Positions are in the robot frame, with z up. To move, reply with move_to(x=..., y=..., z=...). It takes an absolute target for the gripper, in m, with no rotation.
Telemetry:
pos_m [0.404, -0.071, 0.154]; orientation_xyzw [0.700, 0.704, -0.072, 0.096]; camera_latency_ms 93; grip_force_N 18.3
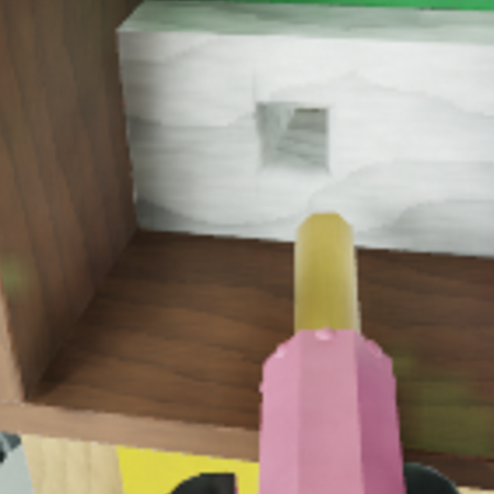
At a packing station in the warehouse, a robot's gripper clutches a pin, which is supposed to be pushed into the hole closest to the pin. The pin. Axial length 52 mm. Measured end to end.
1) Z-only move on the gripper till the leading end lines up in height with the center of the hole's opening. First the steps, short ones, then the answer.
Now at [0.404, -0.071, 0.154]
Move by [0.000, 0.000, -0.009]
x: 0.404 + 0.000 = 0.404
y: -0.071 + 0.000 = -0.071
z: 0.154 - 0.009 = 0.145
Answer: move_to(x=0.404, y=-0.071, z=0.145)
